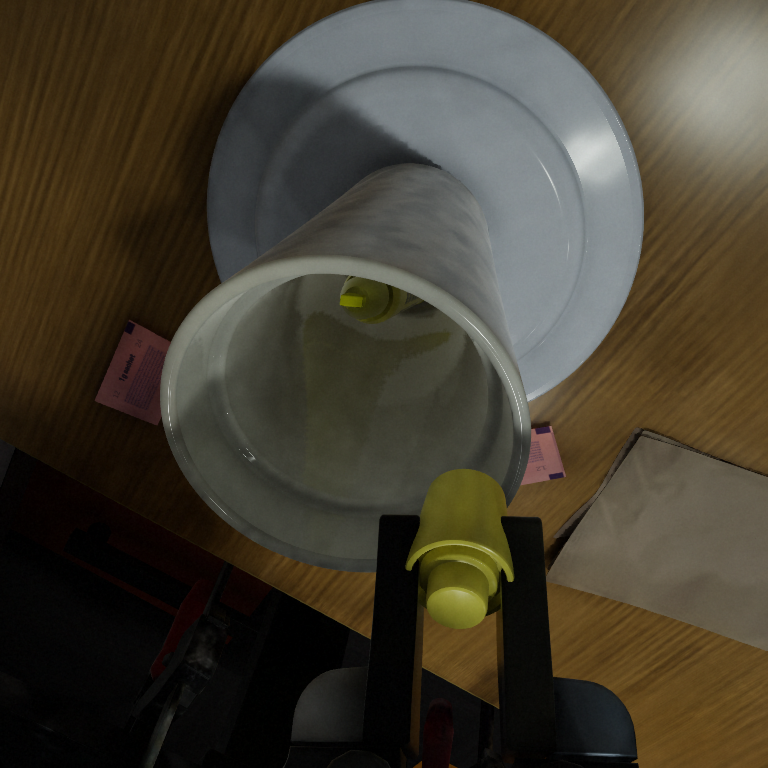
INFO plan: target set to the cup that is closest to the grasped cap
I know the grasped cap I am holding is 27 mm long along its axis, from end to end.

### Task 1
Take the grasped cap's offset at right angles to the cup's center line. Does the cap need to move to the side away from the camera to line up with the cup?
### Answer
Yes
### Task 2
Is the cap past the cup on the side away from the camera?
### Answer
No
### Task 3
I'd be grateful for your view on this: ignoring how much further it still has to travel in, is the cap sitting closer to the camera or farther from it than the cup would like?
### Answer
closer
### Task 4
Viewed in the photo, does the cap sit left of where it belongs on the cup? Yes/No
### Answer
No
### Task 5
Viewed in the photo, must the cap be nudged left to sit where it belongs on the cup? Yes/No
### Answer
Yes
